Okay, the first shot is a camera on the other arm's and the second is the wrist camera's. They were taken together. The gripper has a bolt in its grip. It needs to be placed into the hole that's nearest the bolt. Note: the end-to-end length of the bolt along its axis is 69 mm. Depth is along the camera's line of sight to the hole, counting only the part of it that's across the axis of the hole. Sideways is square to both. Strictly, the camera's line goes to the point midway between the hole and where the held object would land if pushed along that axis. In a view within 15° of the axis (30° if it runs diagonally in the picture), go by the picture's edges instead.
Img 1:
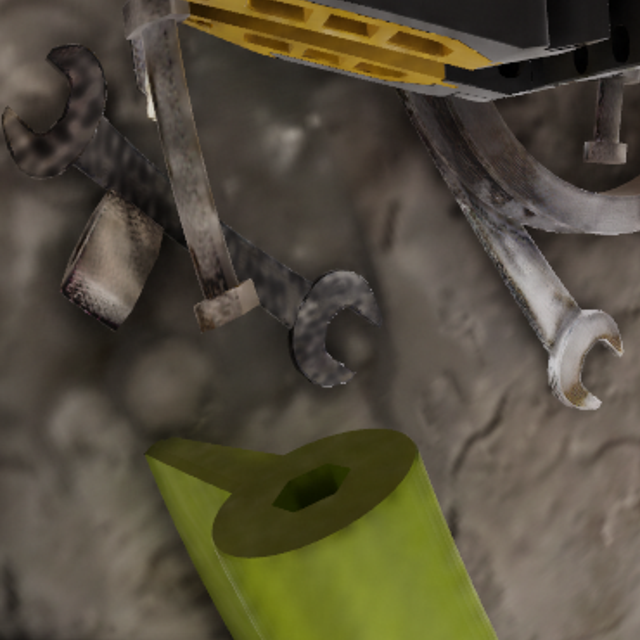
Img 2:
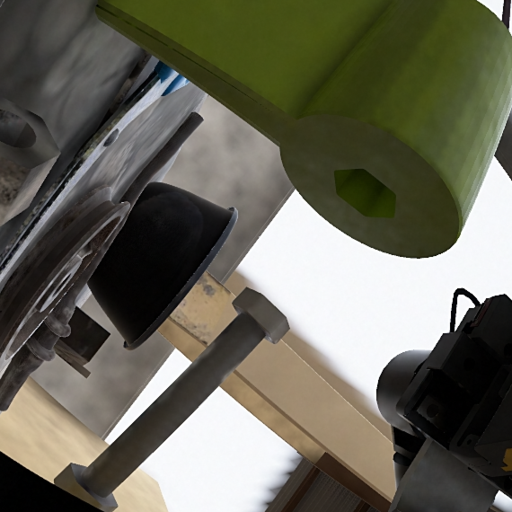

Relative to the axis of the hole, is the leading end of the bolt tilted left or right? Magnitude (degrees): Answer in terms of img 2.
7° right

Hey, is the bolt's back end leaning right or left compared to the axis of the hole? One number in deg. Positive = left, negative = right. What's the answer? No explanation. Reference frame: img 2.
+7

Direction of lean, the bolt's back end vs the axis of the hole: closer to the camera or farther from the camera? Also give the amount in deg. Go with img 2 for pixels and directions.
0°

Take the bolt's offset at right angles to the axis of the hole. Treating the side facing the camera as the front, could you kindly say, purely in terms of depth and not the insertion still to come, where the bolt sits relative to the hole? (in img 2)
Behind it

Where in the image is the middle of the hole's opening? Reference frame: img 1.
[311, 486]

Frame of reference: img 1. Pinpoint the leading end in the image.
[230, 317]

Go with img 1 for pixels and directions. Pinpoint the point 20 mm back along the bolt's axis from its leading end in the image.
[190, 188]

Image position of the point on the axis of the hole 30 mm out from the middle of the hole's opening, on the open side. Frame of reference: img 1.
[248, 306]

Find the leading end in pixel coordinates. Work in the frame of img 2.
[268, 308]

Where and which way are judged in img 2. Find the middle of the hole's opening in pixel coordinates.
[364, 194]

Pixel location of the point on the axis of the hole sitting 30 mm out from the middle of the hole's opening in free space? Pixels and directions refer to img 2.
[281, 320]

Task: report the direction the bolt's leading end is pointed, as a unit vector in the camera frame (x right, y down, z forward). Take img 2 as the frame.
[0.68, -0.68, 0.27]

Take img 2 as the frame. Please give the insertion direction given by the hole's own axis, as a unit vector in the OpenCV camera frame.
[0.58, -0.76, 0.28]

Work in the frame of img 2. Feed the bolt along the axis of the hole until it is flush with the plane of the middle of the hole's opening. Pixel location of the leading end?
[348, 190]

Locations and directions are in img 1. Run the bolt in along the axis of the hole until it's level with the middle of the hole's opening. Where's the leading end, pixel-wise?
[292, 492]
